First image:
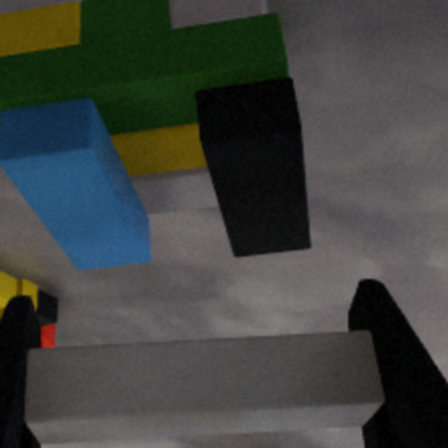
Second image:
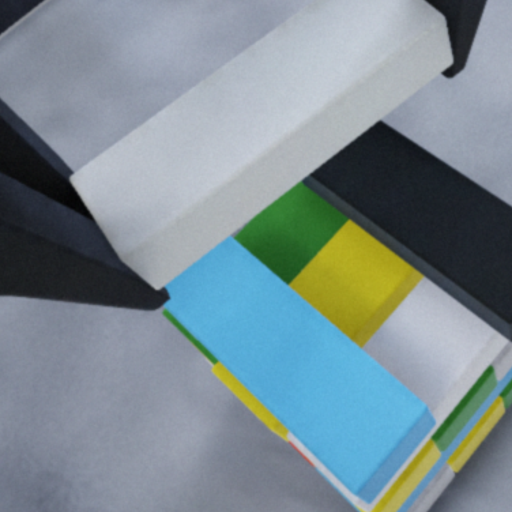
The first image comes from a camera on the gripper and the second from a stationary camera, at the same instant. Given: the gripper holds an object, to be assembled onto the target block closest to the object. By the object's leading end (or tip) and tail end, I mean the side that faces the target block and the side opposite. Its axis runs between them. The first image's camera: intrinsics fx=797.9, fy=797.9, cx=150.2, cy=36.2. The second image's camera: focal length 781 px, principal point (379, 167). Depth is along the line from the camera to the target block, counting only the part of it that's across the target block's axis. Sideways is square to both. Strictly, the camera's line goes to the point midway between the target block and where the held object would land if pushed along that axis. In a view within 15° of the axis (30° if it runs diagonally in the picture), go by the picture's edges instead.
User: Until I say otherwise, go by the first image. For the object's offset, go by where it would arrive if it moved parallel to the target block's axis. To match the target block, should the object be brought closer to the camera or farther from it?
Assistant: Farther

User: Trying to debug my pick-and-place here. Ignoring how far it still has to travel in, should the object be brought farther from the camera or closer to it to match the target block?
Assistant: Farther

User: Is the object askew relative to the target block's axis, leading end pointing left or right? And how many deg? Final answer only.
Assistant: 0°

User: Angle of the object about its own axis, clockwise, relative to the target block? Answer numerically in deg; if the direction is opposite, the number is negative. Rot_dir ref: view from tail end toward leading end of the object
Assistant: 9
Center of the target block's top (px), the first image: (165, 152)
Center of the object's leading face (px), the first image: (197, 353)
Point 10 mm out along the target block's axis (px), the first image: (168, 201)
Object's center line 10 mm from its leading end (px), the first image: (203, 423)
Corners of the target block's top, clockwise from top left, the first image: (110, 137), (205, 124), (216, 166), (129, 178)
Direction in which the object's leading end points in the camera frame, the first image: [-0.05, -0.80, 0.60]
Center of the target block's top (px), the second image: (347, 278)
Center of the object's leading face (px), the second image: (281, 137)
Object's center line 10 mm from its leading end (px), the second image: (257, 96)
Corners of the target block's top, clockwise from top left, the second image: (347, 217), (414, 268), (346, 344), (281, 287)
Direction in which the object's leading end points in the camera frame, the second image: [0.20, 0.51, 0.84]
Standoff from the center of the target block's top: 38.2 mm
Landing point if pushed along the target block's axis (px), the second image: (345, 250)
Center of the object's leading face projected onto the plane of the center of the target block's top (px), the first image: (181, 139)
